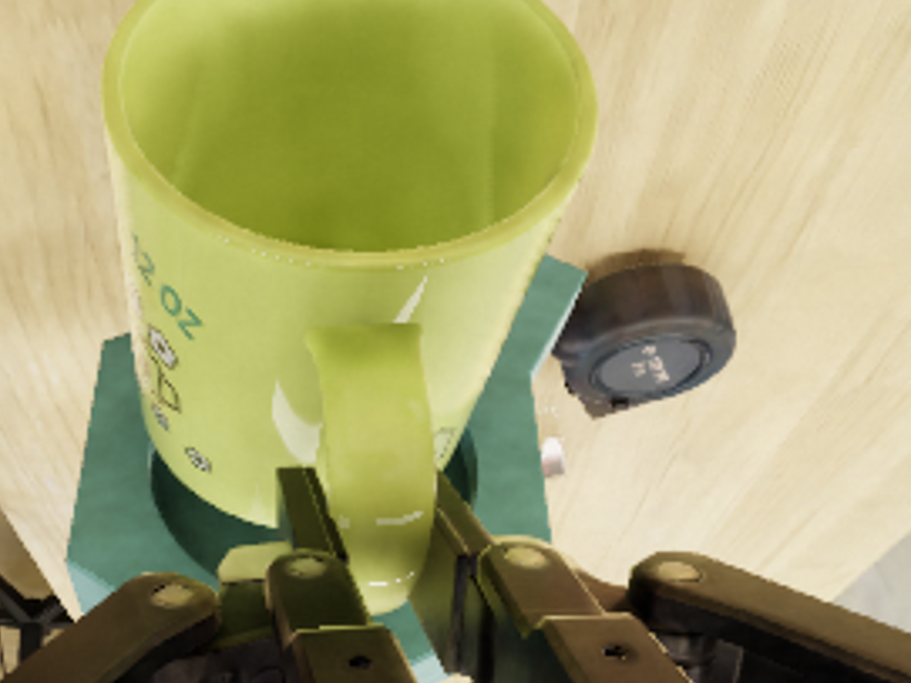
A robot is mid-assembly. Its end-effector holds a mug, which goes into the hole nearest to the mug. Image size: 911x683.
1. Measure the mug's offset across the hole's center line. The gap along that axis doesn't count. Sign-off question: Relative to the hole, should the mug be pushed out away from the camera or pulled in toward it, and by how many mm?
In toward the camera, 10 mm
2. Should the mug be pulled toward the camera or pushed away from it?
pulled
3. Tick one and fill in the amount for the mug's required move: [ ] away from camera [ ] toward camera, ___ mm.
Toward camera, 10 mm
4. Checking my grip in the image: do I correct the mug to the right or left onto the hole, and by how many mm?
Right, 5 mm
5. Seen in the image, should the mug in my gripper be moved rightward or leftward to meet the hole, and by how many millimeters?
Rightward, 5 mm
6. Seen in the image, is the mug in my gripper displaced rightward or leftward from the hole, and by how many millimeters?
Leftward, 5 mm
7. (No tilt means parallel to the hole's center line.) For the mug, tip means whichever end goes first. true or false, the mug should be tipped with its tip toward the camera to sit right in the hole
true
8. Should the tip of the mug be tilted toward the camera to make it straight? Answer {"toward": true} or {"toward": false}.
{"toward": true}
